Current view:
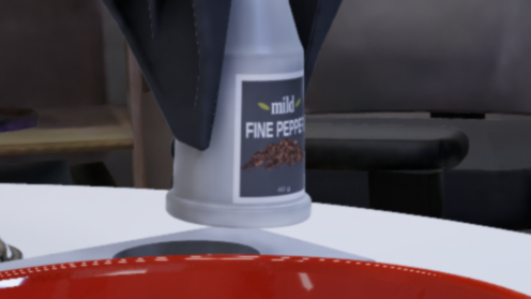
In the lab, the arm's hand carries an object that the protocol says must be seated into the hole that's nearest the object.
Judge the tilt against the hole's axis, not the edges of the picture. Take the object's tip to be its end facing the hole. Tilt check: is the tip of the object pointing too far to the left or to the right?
left

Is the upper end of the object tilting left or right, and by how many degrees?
Right, 3.8 degrees

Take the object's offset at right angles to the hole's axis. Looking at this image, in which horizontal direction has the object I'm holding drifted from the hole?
To the right.

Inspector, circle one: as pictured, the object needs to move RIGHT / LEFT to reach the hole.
Left

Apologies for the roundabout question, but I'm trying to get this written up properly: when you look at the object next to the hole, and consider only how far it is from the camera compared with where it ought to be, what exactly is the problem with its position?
It's too close to the camera

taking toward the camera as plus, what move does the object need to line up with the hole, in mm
-8.2 mm
